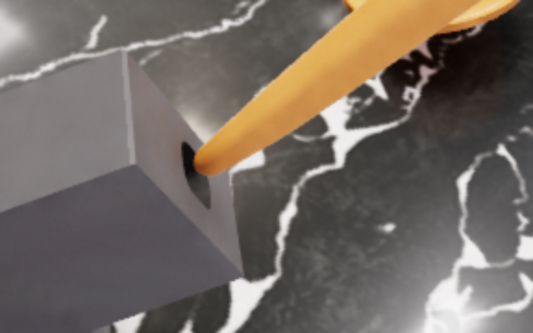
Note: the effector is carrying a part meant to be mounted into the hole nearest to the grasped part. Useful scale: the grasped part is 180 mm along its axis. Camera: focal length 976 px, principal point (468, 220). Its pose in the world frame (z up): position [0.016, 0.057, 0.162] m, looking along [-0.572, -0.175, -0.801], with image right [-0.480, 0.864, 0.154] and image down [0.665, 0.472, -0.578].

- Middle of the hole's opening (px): (197, 175)
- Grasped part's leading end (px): (198, 169)
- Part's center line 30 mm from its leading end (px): (351, 51)
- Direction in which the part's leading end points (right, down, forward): [-0.77, 0.49, 0.41]
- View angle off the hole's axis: 72 degrees
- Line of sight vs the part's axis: 55 degrees
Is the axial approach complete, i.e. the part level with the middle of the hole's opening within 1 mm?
Yes
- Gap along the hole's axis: 0.0009 m
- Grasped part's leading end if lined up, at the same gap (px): (203, 173)
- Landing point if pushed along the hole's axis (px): (192, 171)
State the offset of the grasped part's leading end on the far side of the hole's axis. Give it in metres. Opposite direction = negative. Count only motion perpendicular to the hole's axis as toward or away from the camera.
-0.0013
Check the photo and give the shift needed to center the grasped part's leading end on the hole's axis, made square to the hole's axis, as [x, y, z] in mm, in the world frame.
[-0.6, 0.2, -1.4]
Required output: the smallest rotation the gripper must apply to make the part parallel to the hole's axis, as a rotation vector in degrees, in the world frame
[-17, -16, 1]
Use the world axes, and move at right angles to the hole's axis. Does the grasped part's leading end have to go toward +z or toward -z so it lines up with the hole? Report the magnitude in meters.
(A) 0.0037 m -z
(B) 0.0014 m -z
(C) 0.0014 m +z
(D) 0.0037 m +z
B
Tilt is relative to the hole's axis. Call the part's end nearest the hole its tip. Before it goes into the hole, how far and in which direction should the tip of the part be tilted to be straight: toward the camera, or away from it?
19° toward the camera
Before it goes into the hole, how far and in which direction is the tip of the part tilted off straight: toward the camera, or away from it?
19° away from the camera
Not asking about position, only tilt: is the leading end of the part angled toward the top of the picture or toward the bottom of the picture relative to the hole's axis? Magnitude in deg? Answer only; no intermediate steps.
Down, 15 degrees
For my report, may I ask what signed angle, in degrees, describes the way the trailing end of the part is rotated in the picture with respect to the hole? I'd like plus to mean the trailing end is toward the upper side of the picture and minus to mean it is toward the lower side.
+15°
